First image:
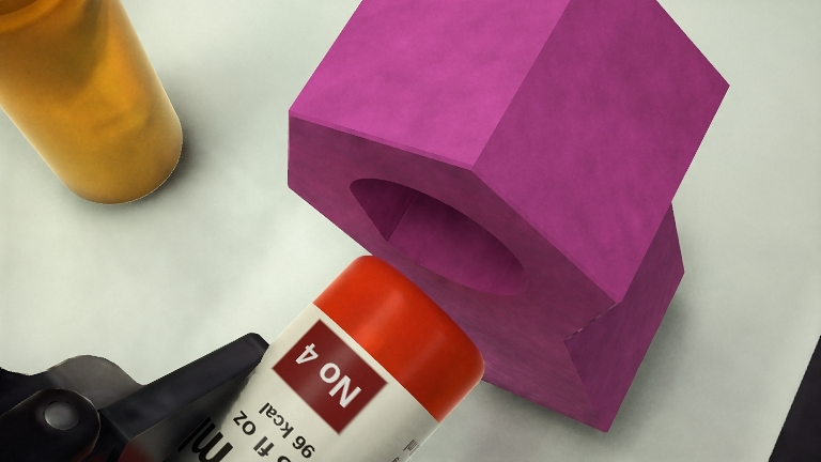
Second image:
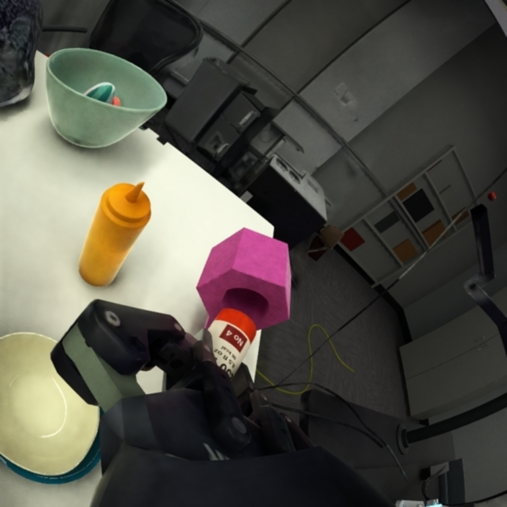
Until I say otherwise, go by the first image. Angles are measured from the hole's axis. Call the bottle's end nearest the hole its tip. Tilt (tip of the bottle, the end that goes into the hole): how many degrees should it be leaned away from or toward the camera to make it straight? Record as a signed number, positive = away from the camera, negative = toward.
8.8°

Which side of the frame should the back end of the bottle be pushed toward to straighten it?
Right

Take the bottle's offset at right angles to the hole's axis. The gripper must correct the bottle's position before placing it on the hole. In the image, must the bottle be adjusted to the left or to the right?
To the left

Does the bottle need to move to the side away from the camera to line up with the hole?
No

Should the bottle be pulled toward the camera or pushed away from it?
pulled

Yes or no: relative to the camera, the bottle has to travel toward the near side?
Yes
